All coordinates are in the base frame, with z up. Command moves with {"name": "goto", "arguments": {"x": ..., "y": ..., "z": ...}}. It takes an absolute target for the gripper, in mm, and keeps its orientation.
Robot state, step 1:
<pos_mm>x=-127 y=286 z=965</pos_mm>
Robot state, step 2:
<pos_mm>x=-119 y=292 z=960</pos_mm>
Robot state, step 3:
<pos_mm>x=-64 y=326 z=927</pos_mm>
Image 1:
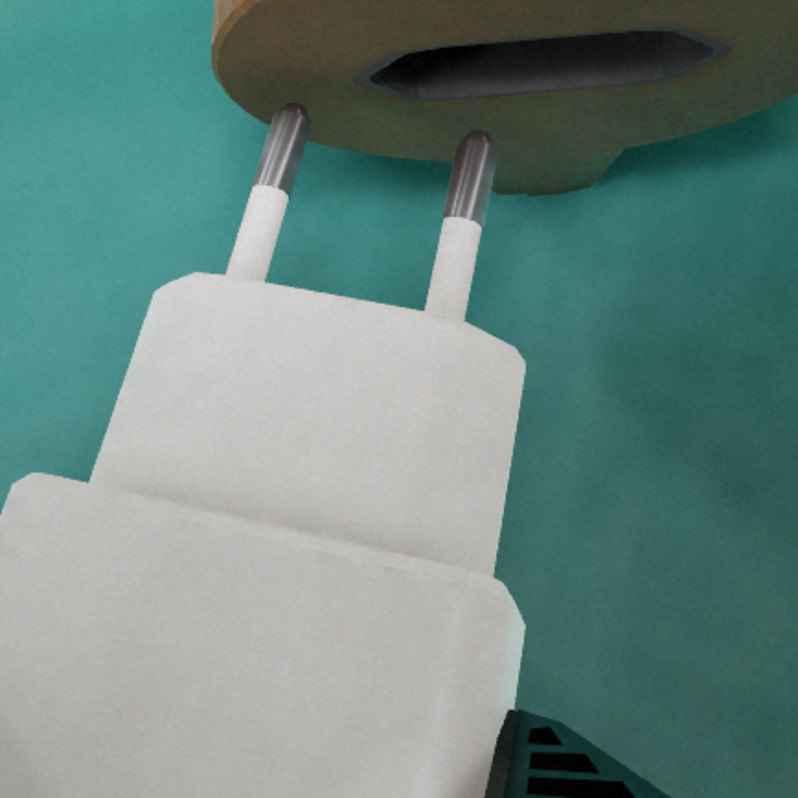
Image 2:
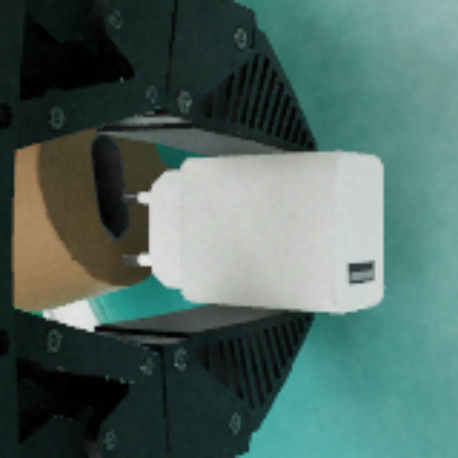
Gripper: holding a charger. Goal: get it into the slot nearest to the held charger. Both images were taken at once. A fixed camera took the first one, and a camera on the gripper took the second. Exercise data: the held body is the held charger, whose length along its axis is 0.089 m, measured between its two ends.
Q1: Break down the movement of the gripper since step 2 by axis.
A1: x=55 y=34 z=-33
